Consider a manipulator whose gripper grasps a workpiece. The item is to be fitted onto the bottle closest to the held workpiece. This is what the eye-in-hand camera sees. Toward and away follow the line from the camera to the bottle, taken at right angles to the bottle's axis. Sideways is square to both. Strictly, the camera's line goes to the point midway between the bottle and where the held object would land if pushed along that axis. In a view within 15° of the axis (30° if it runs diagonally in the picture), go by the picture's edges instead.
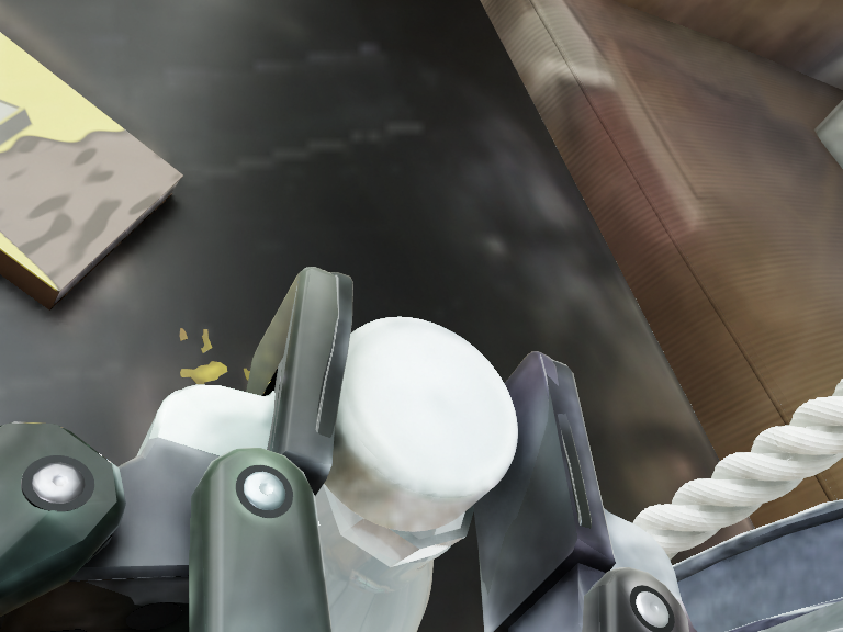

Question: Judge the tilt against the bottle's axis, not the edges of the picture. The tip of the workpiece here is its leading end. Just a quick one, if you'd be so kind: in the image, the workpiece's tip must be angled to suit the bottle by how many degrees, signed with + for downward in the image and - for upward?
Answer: -6°
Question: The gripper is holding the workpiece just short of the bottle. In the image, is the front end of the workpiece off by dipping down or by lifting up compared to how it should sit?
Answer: down
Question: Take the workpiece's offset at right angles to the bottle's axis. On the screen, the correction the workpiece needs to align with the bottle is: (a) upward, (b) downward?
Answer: (b) downward
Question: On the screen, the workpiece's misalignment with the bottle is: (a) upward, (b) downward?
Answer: (a) upward
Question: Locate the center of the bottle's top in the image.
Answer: (416, 472)
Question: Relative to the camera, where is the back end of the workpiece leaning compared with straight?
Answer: Toward the camera
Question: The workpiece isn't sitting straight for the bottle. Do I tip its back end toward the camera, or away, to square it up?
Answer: Away
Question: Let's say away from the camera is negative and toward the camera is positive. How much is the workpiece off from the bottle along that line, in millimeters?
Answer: +3 mm
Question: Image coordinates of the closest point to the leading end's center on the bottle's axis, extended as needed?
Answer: (430, 462)
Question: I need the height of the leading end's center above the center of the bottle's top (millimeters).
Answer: 4
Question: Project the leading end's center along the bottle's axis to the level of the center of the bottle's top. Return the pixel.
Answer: (382, 449)
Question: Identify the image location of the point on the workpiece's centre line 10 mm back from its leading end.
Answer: (424, 405)
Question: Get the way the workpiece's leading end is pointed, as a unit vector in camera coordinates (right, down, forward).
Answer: [-0.43, 0.57, 0.70]
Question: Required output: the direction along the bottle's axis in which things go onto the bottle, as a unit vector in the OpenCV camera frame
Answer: [-0.55, 0.52, 0.65]
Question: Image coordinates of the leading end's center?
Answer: (395, 438)
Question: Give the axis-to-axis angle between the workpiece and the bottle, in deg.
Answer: 8
